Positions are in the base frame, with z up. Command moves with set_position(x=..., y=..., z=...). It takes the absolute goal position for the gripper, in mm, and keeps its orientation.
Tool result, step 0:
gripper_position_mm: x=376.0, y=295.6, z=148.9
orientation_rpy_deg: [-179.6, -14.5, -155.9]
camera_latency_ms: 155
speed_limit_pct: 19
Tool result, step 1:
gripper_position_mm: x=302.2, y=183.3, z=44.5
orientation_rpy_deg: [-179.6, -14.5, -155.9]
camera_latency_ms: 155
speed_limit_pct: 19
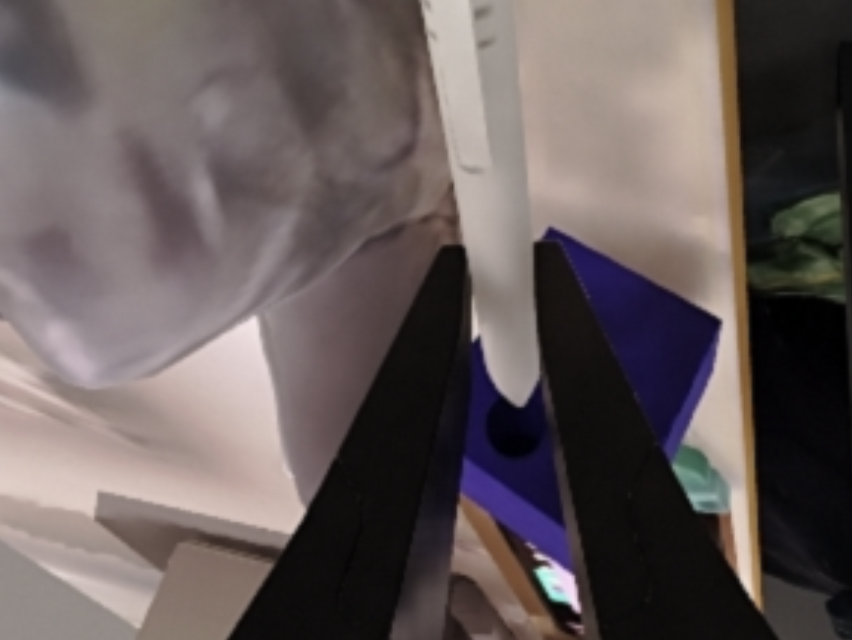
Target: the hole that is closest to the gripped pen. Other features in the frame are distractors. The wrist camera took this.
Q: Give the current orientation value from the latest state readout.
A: [-179.6, -14.5, -155.9]
